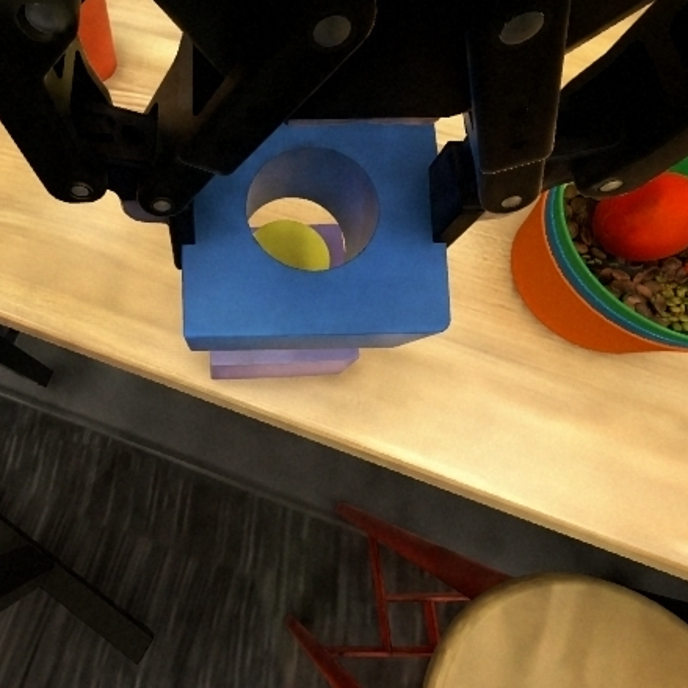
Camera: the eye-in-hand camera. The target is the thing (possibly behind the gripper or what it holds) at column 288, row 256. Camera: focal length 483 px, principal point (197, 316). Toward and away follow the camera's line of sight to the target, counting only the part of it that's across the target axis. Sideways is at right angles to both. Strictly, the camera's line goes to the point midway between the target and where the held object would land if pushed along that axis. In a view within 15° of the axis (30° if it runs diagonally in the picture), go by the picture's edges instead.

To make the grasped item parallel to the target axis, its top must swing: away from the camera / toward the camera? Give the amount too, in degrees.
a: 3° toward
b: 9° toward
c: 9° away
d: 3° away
c
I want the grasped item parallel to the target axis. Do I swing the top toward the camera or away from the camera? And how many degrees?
Away, 9°
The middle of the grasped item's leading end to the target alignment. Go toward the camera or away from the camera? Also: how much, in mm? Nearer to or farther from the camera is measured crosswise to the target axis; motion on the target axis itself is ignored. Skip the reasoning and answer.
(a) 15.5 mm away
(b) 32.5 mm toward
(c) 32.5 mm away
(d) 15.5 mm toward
a
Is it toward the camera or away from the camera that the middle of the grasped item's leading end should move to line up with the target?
Away
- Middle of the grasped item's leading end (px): (291, 246)
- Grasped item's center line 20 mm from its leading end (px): (300, 227)
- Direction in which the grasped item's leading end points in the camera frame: [0.03, 0.16, 0.99]
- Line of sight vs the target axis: 27°
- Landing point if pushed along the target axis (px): (277, 286)
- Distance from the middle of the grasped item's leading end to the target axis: 15.5 mm
